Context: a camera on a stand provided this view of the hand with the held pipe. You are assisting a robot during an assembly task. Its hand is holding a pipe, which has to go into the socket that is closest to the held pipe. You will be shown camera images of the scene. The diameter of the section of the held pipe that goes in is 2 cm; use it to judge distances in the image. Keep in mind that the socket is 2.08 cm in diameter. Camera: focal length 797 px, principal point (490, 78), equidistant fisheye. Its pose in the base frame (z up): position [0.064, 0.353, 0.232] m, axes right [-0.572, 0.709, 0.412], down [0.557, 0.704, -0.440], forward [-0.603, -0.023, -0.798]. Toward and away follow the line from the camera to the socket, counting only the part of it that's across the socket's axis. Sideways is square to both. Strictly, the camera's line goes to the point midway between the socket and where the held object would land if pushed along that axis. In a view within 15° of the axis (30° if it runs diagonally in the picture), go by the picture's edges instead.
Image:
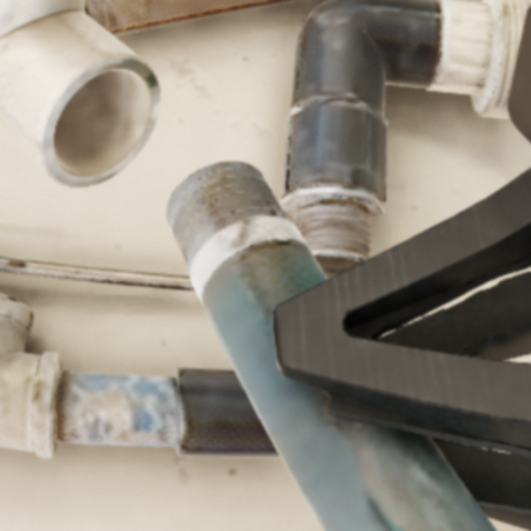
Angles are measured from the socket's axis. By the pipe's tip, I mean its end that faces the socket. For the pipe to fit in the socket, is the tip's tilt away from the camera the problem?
Yes
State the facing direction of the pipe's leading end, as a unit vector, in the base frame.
[-0.36, -0.84, -0.41]
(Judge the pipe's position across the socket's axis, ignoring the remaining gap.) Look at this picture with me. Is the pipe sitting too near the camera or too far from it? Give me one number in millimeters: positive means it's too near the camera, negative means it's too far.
-17 mm
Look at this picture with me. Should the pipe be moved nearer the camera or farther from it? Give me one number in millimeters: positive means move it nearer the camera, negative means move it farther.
+17 mm
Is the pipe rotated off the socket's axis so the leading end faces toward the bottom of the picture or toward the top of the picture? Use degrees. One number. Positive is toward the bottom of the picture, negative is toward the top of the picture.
-19
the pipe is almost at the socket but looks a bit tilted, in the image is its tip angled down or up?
its tip is angled up.
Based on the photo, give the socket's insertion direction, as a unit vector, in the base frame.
[0.00, -0.91, -0.41]
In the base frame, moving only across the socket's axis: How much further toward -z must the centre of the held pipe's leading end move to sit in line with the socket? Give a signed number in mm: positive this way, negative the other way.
-14
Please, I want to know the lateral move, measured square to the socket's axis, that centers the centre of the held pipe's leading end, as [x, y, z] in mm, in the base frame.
[8.4, -6.4, 14.1]
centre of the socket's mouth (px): (103, 124)
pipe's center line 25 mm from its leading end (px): (270, 303)
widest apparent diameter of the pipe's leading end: 106 px
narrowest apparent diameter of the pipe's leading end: 67 px
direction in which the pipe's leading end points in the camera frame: [-0.56, -0.61, 0.56]
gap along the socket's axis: 18 mm
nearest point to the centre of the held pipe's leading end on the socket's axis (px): (163, 177)
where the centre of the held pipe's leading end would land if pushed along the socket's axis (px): (157, 151)
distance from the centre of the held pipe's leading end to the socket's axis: 18 mm
